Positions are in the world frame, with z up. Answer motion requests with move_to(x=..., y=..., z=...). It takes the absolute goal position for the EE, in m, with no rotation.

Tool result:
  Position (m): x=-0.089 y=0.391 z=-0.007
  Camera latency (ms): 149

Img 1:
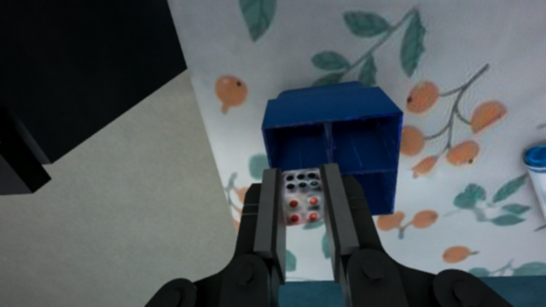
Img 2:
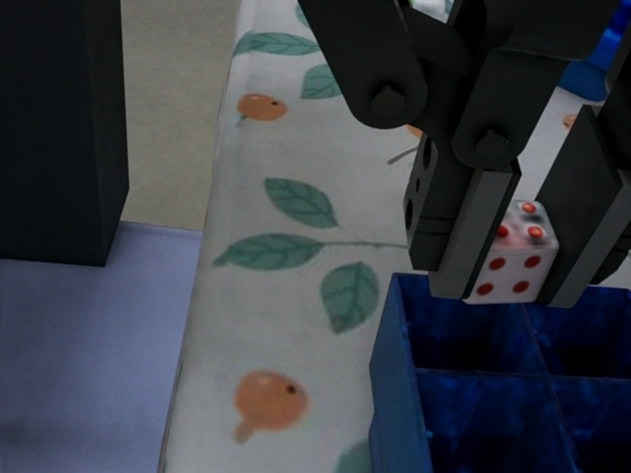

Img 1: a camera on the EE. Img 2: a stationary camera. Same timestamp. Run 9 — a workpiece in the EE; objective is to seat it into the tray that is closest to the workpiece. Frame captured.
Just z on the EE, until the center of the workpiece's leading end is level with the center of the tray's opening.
move_to(x=-0.089, y=0.391, z=-0.025)
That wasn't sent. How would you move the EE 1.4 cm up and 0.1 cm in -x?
move_to(x=-0.090, y=0.391, z=0.007)
